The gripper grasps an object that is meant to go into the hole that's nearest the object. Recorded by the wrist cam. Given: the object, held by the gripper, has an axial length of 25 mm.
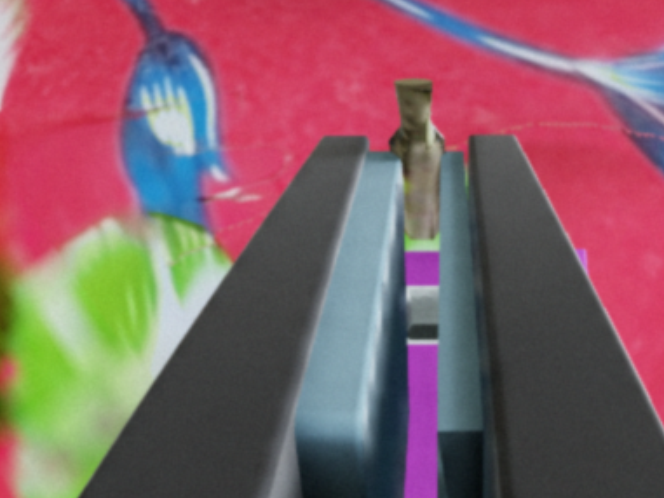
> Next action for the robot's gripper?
Move the object 4.2 mm to the near side. Then slide it straight in.
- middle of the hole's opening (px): [425, 314]
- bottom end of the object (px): [422, 225]
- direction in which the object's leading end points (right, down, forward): [0.02, 0.49, 0.87]
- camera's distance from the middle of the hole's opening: 9.6 cm
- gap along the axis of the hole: 17.3 mm
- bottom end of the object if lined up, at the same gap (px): [423, 263]
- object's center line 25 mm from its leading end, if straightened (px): [417, 89]
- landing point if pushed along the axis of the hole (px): [423, 281]
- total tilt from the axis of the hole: 1.9°
